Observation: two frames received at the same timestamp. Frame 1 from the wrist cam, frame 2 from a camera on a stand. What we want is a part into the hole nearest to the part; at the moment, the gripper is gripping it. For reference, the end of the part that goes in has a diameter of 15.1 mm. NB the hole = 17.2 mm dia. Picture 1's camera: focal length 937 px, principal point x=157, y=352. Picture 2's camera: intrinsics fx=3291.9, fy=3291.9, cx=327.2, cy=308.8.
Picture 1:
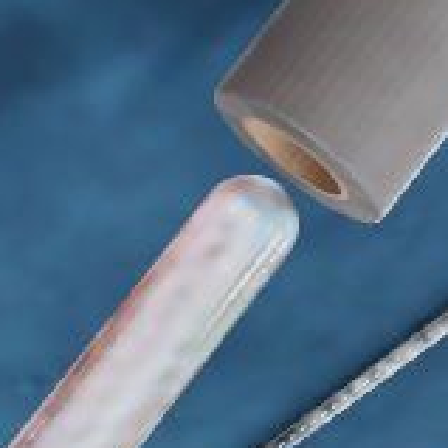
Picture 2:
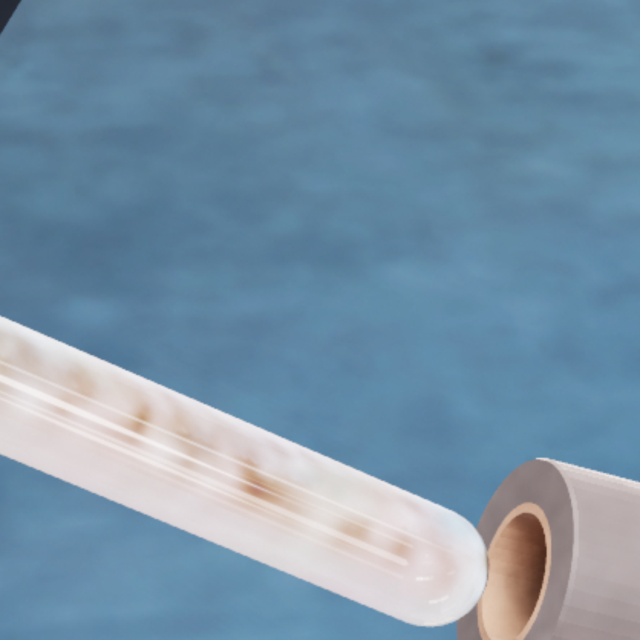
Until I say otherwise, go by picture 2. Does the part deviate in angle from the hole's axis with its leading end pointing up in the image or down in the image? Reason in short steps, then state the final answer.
Leading end at x=479, y=587
50 mm back along its center line: x=135, y=442
If it were straight, that would be at x=115, y=499
The difference has a component of 60.6 px up in the image
At about 8.24 px/mm, that's 60.6 / 8.24 = 7.4 mm
Its back end leans asin(7.4 / 50) = 9° that way, so its leading end points down in the image
=> down

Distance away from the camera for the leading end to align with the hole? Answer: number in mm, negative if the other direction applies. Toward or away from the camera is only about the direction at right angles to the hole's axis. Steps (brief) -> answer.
Picture 2: leading end at x=479, y=587, hole at x=513, y=578
Picture 1: leading end at x=277, y=187, hole at x=295, y=159
Let g be the gap along the axis, d the offset away from picture 2's camera, and s the offset downward in picture 2
s ≈ 2.2 mm
In picture 2 it looks 3.9 mm out along the axis: 0.9 g + 0.43 d = 3.9
In picture 1 it looks 0.5 mm across the axis (right is positive): -1.0 d + 0.09 s = 0.5
Solving: g = 4.5 mm, d = -0.3 mm
=> 0.3

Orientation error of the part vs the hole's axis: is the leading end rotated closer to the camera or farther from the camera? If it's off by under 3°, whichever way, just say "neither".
neither

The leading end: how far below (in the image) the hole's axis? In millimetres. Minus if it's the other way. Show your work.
Leading end at x=479, y=587, hole at x=513, y=578
Gap along the axis ≈ 4.5 mm
Pushed straight in, it lands at x=510, y=595
Its miss has a component of 17.3 px down in the image
Scale that way ≈ 7.86 px/mm
Offset = 17.3 / 7.86 = 2.2 mm
=> 2.2
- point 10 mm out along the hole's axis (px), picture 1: x=254, y=211
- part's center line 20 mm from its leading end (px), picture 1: x=199, y=287
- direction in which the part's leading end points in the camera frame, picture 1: [0.61, -0.78, 0.12]
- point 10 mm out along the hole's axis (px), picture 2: x=444, y=561
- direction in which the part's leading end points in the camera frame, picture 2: [0.85, 0.38, 0.35]
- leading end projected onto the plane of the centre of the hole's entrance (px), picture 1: x=295, y=163
